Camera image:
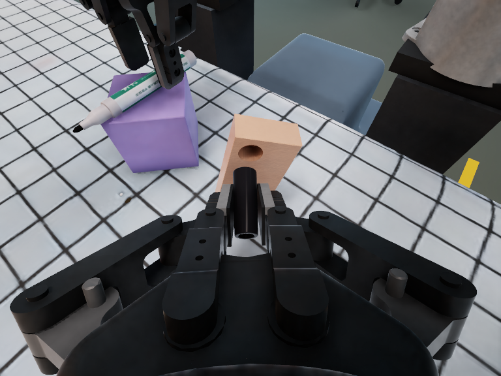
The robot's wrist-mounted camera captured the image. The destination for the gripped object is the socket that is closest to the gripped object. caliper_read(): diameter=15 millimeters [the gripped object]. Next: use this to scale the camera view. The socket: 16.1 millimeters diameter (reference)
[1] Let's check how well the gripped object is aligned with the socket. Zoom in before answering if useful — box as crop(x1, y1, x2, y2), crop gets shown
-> crop(160, 130, 290, 260)
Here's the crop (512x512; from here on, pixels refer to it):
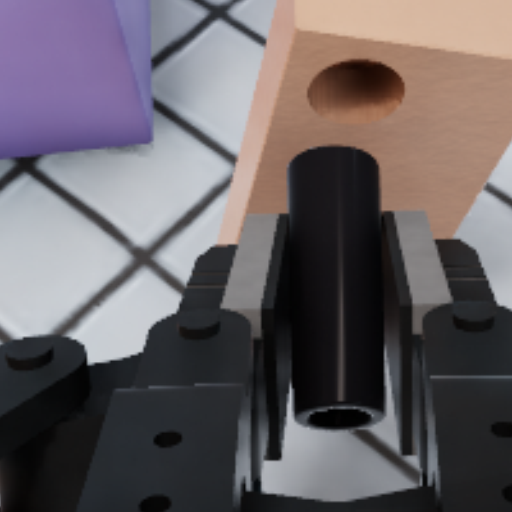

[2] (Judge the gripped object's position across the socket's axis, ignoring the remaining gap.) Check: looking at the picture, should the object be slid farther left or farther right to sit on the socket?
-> Farther right

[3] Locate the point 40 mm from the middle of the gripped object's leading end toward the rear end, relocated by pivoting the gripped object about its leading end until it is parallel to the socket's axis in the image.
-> (345, 400)

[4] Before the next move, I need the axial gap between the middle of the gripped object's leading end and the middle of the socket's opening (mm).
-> 12 mm

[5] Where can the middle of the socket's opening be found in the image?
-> (356, 93)

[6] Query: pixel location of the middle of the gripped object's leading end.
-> (333, 169)

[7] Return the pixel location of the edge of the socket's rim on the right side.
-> (405, 90)

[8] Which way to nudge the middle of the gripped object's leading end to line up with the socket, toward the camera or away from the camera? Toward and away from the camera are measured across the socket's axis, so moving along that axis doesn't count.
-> toward

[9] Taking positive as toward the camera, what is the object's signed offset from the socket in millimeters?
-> -4 mm

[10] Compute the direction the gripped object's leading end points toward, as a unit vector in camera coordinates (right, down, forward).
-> [-0.03, -0.88, 0.47]

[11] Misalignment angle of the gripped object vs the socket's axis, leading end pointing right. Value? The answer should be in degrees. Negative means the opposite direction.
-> 1.4

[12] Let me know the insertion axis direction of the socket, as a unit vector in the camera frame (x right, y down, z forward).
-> [-0.05, -0.84, 0.54]

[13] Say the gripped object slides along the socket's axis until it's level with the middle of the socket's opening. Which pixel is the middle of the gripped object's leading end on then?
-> (330, 111)

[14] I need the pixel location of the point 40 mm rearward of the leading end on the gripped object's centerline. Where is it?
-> (339, 410)

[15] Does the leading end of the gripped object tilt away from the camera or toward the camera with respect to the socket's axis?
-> toward

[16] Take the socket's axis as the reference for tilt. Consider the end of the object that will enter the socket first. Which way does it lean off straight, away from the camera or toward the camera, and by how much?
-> Toward the camera, 5.2°
